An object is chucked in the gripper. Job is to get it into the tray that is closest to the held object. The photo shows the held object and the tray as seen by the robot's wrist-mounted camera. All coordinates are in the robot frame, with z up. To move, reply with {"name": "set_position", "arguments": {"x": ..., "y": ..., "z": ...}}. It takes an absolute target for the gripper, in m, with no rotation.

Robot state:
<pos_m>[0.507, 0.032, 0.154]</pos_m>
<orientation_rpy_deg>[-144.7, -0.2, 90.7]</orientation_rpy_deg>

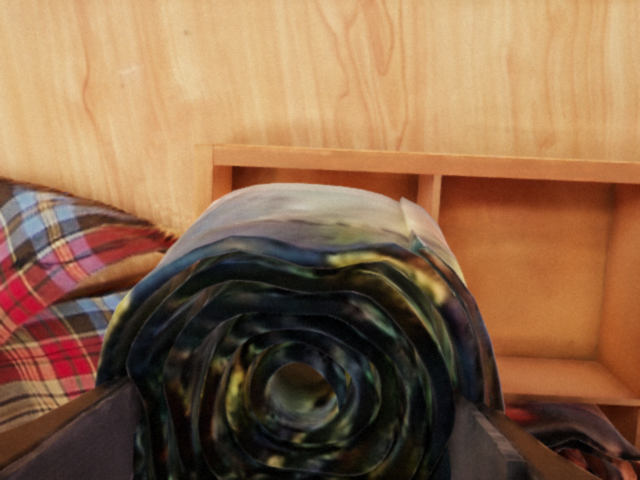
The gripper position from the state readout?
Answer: [0.507, 0.032, 0.154]

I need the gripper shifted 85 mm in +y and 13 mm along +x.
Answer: {"name": "set_position", "arguments": {"x": 0.520, "y": 0.117, "z": 0.154}}
